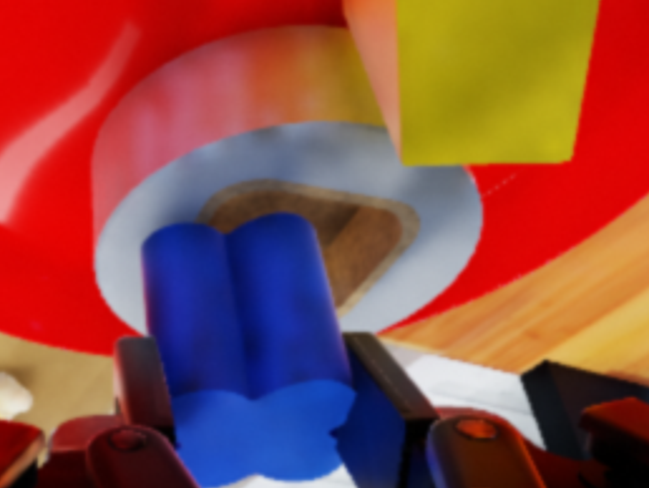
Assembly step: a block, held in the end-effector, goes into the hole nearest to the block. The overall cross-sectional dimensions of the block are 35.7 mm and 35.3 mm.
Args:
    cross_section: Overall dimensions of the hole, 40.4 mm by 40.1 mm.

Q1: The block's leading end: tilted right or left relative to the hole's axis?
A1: Left

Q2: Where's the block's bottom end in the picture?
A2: [227, 276]

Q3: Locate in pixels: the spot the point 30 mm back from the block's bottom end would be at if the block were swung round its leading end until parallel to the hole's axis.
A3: [244, 403]

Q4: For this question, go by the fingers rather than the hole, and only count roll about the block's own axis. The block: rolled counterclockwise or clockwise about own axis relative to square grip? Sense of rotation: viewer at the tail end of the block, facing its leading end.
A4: Counterclockwise

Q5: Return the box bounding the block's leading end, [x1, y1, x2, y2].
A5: [136, 207, 319, 335]

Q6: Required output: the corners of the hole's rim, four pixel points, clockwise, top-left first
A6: [232, 181], [422, 216], [324, 326], [160, 302]

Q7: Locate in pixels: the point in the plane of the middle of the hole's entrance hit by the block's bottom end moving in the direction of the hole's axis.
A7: [226, 269]

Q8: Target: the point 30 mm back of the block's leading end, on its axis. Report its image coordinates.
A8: [247, 396]

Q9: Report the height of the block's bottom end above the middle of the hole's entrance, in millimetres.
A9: 1.8 mm

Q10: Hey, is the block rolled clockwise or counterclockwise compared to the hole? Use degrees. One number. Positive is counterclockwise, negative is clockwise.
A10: 22

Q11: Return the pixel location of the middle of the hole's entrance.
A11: [283, 262]

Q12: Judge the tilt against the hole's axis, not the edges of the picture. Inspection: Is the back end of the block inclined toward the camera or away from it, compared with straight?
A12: The back end is inclined 5° toward the camera.

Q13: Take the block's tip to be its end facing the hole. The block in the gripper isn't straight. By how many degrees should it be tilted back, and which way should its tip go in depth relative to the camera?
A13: 5°, tip toward the camera

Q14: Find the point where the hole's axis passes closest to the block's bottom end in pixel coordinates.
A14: [284, 268]

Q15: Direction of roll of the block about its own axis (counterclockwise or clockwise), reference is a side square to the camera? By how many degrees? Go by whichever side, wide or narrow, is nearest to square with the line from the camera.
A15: Clockwise, 6°

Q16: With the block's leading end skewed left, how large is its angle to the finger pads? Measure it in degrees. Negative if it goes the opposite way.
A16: 0
